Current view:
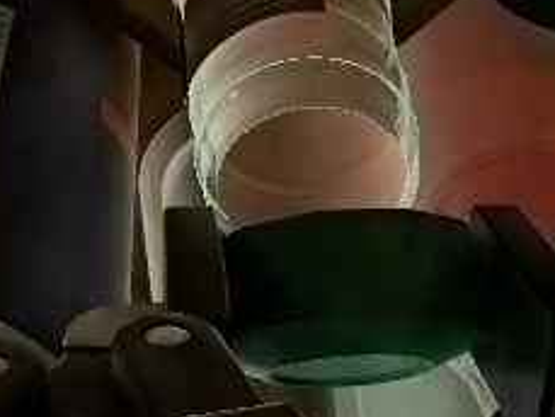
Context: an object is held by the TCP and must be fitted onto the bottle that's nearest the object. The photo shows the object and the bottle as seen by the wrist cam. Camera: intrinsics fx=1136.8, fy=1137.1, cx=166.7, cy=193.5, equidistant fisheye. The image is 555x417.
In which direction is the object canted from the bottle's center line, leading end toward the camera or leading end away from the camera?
Toward
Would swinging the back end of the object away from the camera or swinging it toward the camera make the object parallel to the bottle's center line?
Toward
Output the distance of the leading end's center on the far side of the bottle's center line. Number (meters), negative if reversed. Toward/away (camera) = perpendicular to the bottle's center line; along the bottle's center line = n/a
-0.003
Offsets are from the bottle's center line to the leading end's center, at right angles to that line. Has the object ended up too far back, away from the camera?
No
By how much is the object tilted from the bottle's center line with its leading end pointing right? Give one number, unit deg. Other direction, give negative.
4
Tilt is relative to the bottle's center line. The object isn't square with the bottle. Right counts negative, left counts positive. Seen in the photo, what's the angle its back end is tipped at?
4°
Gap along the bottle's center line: 0.019 m
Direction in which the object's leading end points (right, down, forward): [-0.03, -0.94, 0.34]
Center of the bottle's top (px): [312, 187]
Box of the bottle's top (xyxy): [204, 99, 420, 265]
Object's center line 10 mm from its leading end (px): [345, 320]
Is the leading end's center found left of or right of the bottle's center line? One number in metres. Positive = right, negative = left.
0.003
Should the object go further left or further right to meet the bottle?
left
